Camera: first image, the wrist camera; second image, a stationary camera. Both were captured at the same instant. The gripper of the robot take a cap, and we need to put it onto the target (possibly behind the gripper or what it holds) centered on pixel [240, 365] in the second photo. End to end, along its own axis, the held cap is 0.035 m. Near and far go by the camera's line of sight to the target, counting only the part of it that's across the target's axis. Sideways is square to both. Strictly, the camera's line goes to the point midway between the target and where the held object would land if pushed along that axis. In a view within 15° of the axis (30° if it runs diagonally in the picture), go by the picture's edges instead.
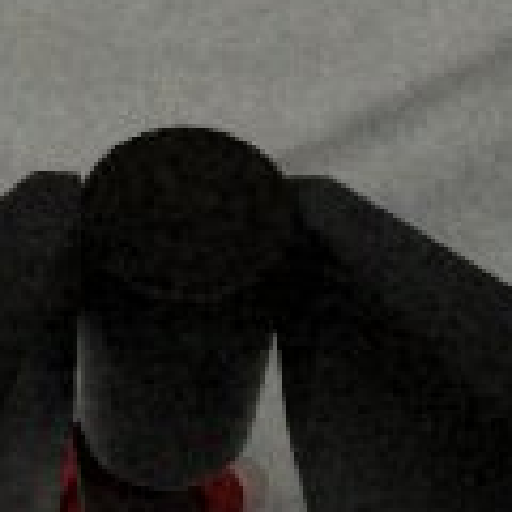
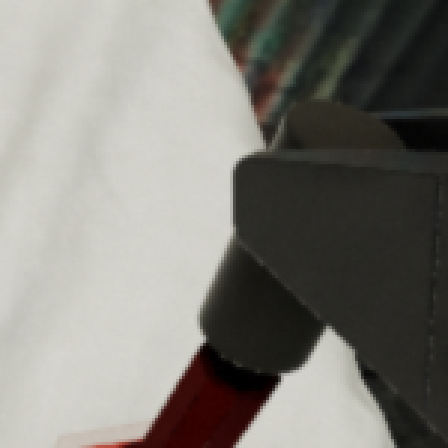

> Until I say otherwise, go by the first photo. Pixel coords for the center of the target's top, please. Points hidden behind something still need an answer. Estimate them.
(135, 440)

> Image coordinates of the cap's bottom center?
(167, 412)

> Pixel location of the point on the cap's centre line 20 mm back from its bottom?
(178, 307)

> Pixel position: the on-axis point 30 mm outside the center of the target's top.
(136, 322)

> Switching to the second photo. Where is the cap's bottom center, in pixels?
(254, 332)

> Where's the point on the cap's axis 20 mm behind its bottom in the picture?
(306, 224)

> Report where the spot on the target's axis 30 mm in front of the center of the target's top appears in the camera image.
(338, 220)

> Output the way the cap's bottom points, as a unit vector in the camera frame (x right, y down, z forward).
[-0.36, 0.60, 0.71]

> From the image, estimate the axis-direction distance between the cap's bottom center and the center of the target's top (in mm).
3.6

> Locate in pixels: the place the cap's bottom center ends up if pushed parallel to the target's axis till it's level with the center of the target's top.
(244, 348)

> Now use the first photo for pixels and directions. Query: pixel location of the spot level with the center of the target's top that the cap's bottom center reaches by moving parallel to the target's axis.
(166, 424)

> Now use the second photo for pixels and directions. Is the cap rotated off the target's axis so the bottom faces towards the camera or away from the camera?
Towards

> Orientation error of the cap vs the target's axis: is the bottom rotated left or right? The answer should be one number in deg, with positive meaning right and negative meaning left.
6

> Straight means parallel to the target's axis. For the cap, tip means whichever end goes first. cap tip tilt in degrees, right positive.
6

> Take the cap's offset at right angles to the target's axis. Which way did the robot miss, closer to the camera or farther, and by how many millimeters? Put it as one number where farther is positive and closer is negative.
+3.4 mm

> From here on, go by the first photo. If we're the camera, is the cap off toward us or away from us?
away from us
